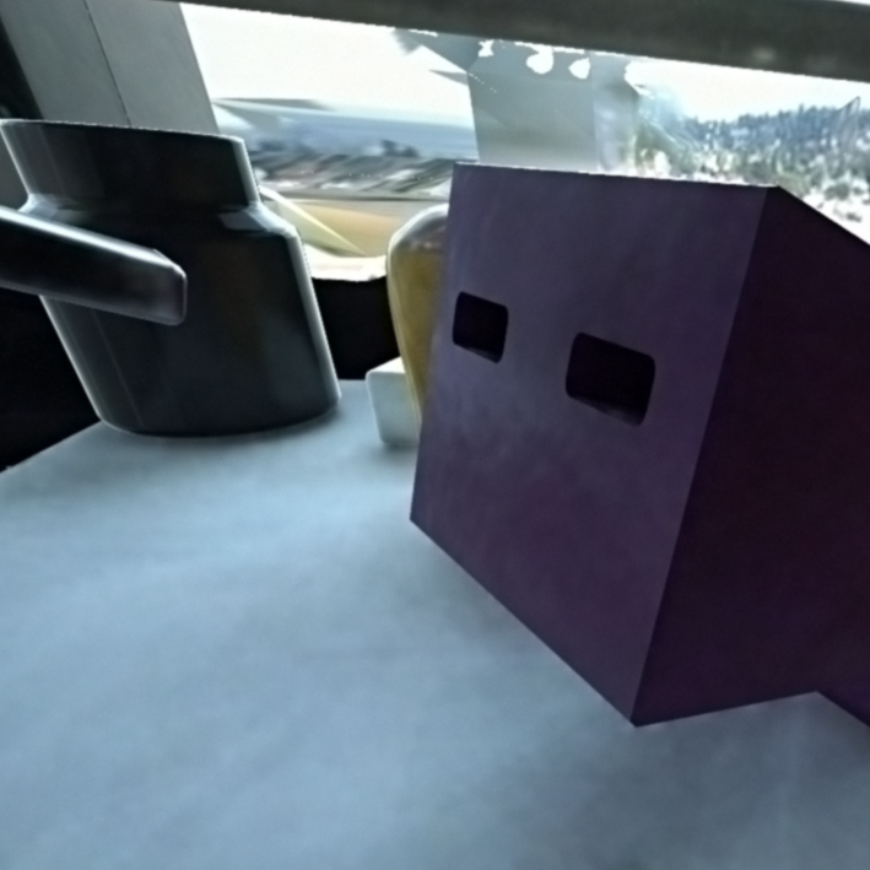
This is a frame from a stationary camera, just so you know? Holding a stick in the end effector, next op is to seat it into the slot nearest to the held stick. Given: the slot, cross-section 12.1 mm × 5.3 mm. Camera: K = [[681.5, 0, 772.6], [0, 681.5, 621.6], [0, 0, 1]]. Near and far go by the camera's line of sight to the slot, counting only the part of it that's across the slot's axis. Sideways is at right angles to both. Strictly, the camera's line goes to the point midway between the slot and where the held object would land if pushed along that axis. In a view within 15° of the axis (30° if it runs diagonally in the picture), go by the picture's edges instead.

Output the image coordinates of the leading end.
x=177, y=289

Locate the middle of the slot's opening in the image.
x=478, y=326

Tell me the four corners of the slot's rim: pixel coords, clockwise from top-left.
x=457, y=289, x=510, y=307, x=501, y=365, x=450, y=342

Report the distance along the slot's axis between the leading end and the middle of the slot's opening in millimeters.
24 mm

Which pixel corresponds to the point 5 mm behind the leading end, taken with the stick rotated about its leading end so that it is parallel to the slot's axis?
x=76, y=265

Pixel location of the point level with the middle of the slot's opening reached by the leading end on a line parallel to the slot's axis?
x=505, y=367

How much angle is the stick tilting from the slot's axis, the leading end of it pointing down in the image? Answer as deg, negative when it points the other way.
+1

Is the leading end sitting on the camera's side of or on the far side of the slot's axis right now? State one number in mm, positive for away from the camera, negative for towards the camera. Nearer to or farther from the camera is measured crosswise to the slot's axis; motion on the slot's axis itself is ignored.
-7

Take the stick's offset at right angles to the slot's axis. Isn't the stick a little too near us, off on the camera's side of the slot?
Yes
